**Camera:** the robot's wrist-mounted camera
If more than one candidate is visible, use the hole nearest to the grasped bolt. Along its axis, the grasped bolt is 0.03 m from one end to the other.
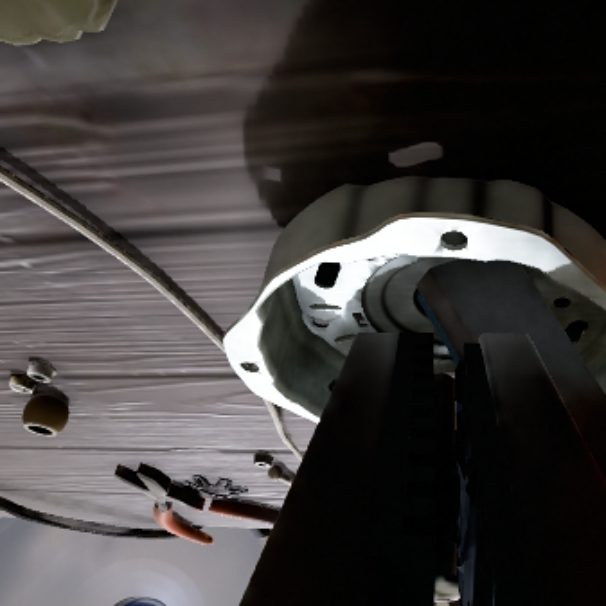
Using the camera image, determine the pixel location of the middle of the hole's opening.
(454, 241)
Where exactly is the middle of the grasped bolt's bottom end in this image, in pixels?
(440, 377)
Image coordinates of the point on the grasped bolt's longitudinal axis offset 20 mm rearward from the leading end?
(439, 518)
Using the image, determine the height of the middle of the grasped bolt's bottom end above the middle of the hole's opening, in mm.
26.5
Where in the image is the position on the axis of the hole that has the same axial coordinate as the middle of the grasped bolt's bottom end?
(441, 383)
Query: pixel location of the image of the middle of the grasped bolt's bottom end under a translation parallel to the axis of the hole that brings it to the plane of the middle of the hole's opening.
(453, 232)
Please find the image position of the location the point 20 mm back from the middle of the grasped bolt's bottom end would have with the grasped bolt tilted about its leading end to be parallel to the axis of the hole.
(427, 514)
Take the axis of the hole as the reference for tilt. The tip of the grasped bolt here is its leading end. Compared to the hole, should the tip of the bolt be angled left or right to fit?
Right.
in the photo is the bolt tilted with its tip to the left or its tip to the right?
left
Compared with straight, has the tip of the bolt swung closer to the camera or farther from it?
closer
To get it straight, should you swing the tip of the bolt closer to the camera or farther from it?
farther
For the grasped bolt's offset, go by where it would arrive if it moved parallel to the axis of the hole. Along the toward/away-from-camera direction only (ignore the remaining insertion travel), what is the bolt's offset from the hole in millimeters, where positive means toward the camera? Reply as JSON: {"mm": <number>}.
{"mm": 1.9}
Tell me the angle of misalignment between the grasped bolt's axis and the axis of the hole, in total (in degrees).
6
